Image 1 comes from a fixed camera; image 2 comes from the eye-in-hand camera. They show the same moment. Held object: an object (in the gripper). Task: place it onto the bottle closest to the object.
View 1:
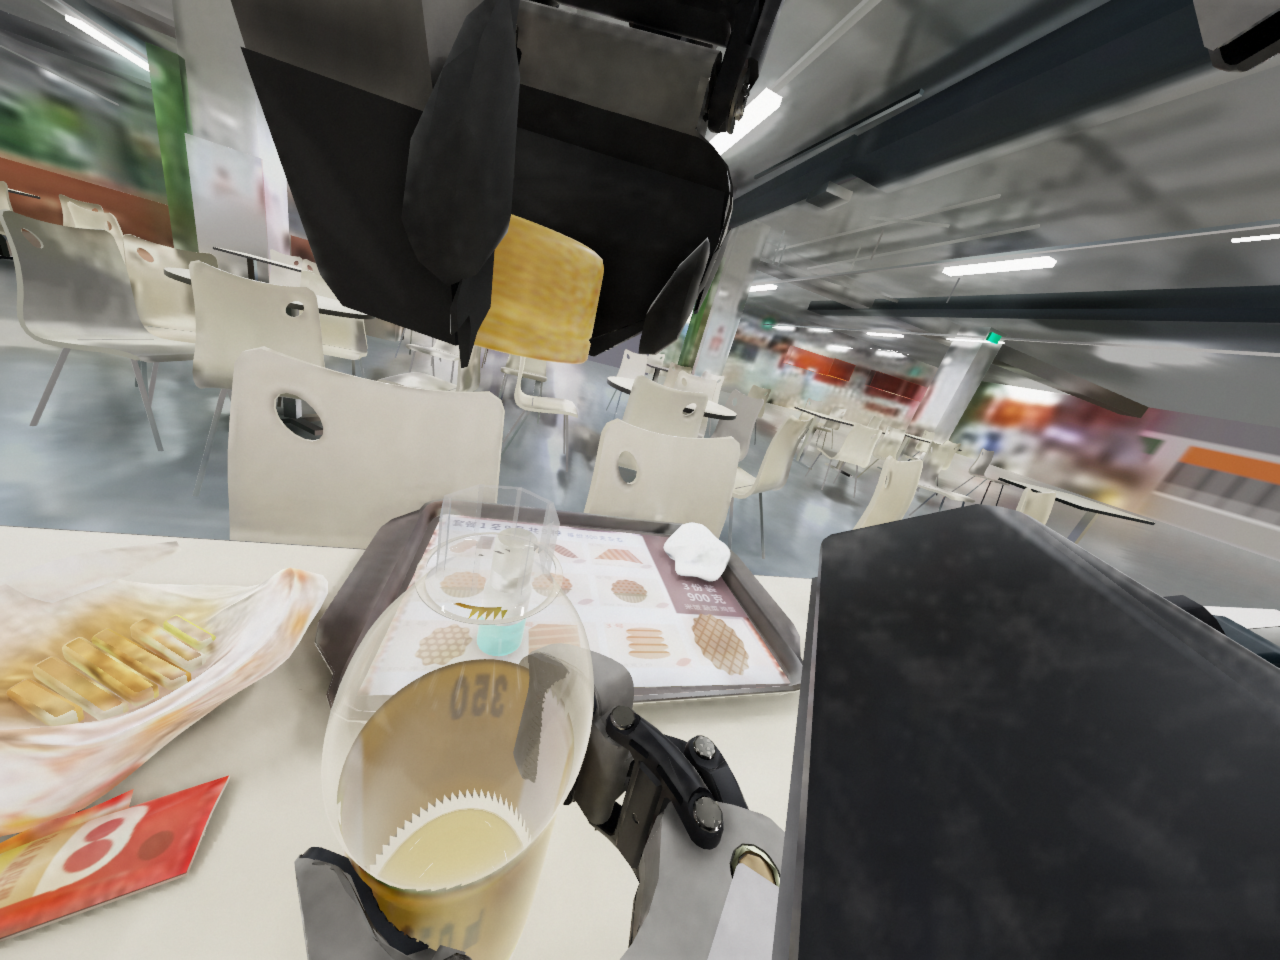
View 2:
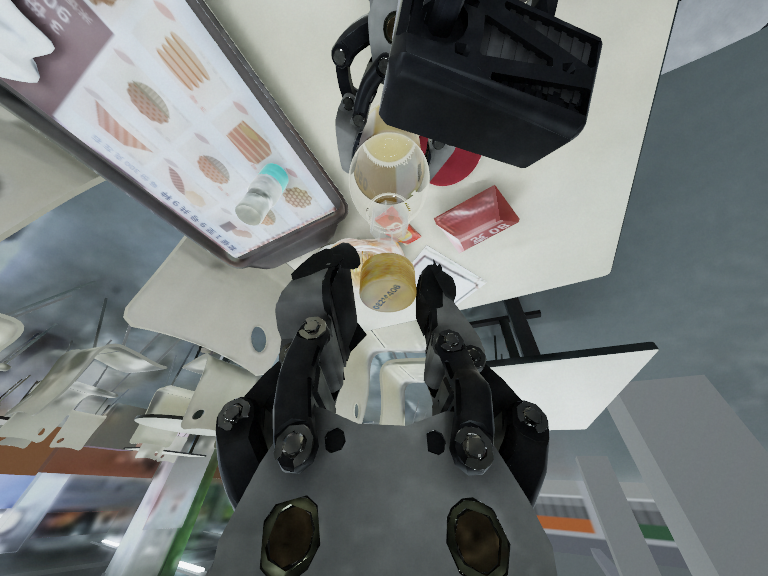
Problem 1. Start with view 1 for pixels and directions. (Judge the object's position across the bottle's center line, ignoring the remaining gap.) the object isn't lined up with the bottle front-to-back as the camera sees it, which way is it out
back, away from the camera

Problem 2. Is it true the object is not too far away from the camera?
No

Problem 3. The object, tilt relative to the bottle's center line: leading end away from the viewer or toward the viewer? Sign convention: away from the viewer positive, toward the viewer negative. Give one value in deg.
+1
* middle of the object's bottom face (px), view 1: (505, 340)
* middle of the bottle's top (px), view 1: (503, 509)
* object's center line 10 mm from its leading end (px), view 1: (513, 278)
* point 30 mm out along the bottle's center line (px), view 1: (525, 361)
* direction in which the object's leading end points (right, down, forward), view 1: [-0.26, 0.89, 0.37]
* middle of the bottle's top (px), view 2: (388, 229)
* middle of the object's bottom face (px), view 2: (387, 272)
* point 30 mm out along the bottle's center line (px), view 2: (388, 263)
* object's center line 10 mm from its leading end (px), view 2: (387, 286)
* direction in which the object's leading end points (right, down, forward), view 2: [0.01, -0.76, 0.65]
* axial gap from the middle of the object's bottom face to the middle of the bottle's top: 32.5 mm
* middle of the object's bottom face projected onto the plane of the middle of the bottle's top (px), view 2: (388, 235)
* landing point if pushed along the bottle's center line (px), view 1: (484, 502)
